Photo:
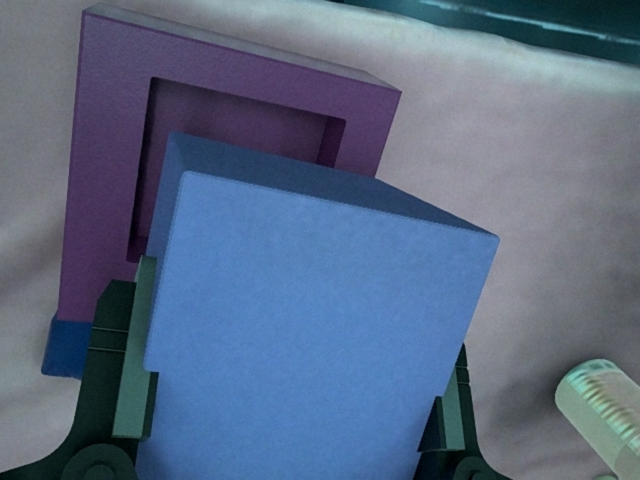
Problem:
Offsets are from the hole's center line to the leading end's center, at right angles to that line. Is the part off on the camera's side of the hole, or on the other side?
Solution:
the other side

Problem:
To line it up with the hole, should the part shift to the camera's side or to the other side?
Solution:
the camera's side

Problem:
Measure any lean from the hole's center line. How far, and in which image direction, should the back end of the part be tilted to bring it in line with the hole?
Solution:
5° to the left

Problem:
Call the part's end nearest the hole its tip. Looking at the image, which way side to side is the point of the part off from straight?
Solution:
Left

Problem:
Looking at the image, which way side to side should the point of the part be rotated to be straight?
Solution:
Right

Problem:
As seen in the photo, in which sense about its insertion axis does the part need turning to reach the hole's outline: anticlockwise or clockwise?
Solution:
anticlockwise

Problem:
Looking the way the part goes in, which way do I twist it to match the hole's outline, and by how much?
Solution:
Counterclockwise, 2°

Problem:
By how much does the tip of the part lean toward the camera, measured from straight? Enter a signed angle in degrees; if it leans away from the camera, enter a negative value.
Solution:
-9°

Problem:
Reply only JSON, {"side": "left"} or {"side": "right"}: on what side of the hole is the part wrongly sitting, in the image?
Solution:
{"side": "right"}

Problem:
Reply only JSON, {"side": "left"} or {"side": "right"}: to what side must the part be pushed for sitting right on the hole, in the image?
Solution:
{"side": "left"}
